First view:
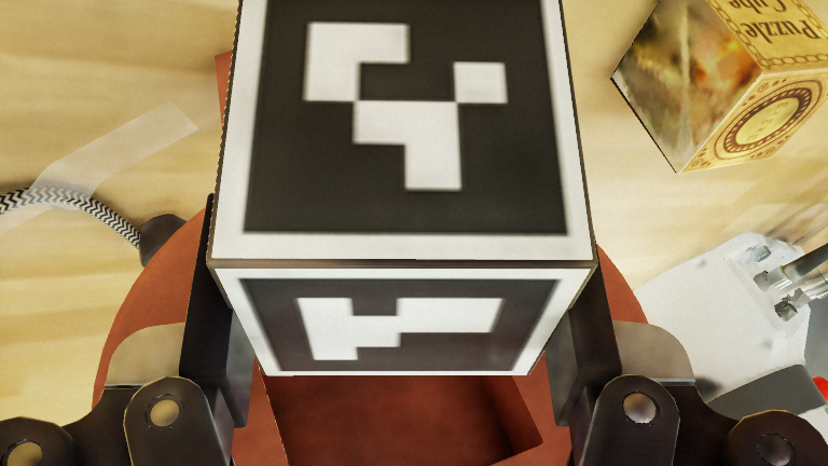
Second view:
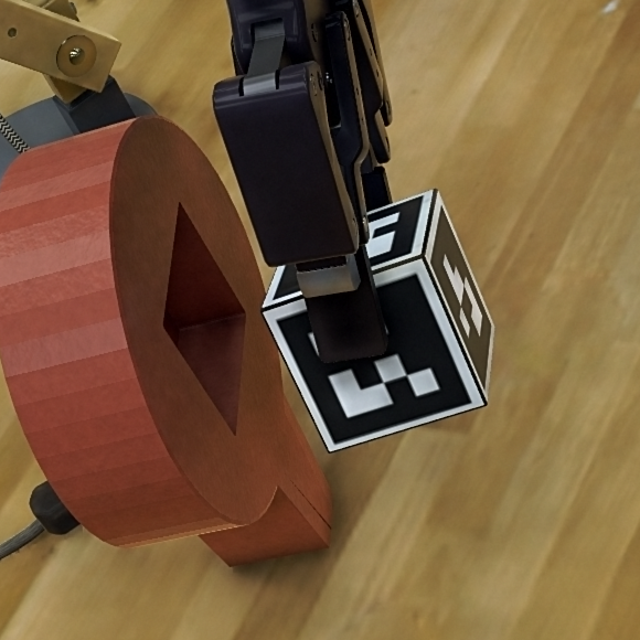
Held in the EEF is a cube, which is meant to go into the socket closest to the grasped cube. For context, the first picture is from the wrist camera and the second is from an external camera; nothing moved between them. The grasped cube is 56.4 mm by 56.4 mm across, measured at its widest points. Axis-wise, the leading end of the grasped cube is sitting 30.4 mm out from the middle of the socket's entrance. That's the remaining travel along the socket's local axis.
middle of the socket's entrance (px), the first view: (387, 375)
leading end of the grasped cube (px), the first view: (397, 254)
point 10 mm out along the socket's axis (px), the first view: (389, 360)
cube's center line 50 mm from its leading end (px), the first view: (402, 127)
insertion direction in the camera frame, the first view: [-0.06, 0.52, 0.85]
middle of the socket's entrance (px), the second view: (207, 319)
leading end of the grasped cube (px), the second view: (306, 345)
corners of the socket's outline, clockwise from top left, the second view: (179, 200), (246, 313), (235, 437), (162, 326)
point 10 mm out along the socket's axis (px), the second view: (234, 312)
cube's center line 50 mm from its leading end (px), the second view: (443, 299)
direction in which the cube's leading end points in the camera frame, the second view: [-0.91, 0.28, 0.32]
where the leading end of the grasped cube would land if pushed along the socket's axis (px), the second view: (224, 364)
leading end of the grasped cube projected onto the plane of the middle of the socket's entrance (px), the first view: (392, 312)

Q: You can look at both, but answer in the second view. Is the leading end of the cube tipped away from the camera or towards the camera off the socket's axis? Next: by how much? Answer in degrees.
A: 0°

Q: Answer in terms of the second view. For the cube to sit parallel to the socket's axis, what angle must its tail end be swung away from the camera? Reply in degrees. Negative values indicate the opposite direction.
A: 0

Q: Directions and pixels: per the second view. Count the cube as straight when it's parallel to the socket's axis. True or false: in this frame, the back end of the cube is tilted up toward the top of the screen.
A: True

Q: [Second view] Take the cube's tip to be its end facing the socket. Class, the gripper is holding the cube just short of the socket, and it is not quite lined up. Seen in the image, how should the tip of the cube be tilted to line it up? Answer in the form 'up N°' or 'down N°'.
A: up 5°

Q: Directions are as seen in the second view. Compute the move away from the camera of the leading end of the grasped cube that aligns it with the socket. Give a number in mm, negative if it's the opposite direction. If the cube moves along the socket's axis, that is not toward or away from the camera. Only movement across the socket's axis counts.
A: -5.8

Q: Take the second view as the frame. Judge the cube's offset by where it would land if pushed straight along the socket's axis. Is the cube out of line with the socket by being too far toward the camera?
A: No

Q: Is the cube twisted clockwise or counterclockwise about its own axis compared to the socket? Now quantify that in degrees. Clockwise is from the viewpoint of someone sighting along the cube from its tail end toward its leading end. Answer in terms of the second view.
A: clockwise, 21°

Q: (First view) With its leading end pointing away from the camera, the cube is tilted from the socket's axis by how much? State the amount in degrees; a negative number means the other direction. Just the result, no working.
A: +5

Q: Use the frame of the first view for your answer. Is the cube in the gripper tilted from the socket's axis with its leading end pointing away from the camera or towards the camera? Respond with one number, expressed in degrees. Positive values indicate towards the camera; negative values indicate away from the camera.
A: -5

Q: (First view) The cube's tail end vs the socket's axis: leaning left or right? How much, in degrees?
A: left, 1°
